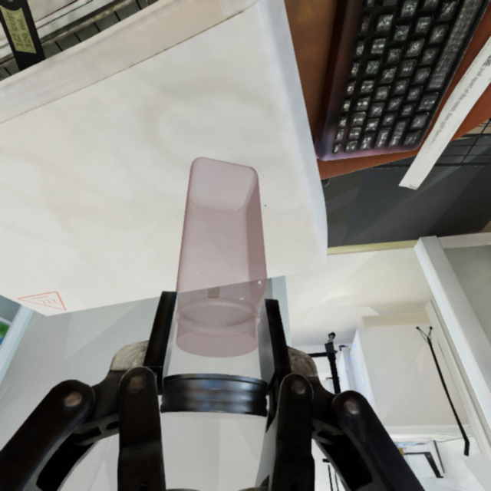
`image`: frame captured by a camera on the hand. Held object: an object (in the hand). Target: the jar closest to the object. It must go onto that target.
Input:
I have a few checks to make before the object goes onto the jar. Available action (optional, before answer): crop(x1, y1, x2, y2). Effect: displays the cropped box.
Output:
crop(140, 300, 290, 450)
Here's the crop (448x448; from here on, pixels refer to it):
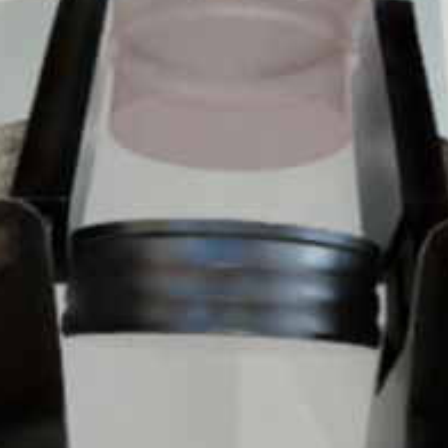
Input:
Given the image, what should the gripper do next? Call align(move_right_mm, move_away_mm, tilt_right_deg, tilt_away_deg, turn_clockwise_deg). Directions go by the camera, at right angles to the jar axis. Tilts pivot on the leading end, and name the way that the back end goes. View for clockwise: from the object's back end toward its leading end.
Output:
align(-0.1, 0.6, 1, -4, 0)
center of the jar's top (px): (232, 134)
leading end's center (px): (225, 247)
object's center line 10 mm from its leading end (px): (219, 329)
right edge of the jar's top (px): (355, 139)
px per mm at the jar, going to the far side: 2.2
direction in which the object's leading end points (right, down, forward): [0.03, -0.84, 0.55]
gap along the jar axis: 1.59 cm
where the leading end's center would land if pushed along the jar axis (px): (232, 133)
